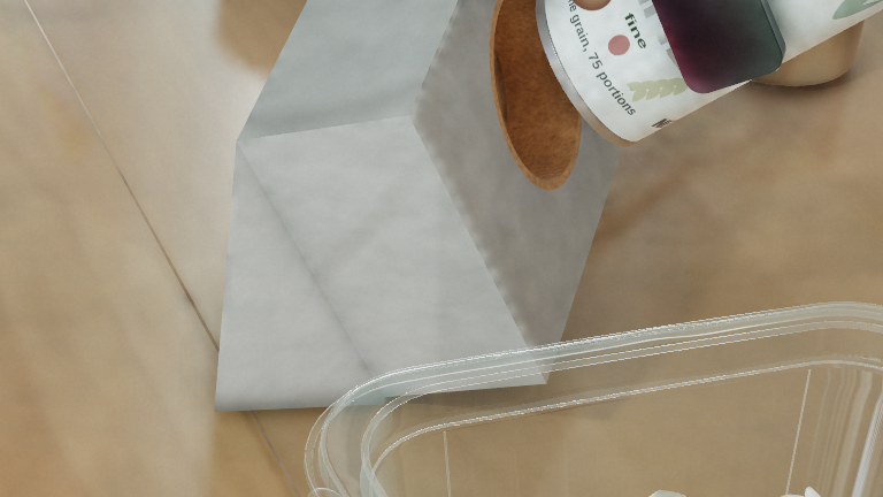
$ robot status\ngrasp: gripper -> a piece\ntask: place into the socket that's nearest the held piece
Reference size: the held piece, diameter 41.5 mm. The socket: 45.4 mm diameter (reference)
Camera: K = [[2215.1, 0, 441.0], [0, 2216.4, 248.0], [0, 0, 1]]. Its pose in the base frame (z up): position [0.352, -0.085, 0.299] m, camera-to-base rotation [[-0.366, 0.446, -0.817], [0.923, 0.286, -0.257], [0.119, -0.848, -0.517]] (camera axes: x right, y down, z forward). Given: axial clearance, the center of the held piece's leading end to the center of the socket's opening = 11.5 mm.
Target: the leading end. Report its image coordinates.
(587, 66)
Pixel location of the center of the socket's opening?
(537, 82)
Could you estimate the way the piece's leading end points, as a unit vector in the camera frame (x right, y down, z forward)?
[-0.79, 0.42, 0.45]
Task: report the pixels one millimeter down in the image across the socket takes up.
4.4
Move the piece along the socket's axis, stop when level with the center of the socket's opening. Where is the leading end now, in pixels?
(542, 73)
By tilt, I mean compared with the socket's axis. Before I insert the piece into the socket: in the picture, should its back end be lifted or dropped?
Dropped
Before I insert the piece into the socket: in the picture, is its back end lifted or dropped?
Lifted
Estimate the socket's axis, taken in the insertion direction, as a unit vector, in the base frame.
[0.00, -0.90, -0.43]
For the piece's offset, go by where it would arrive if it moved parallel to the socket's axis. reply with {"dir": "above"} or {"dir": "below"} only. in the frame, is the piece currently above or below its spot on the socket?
{"dir": "above"}
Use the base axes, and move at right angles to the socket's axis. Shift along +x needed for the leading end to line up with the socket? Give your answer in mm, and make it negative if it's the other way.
4
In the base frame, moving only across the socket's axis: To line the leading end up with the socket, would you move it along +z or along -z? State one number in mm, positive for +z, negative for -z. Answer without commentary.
-1
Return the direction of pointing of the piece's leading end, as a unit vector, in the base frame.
[0.11, -0.72, -0.68]
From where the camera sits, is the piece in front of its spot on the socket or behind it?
behind
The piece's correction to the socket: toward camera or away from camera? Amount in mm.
Toward camera, 3 mm.
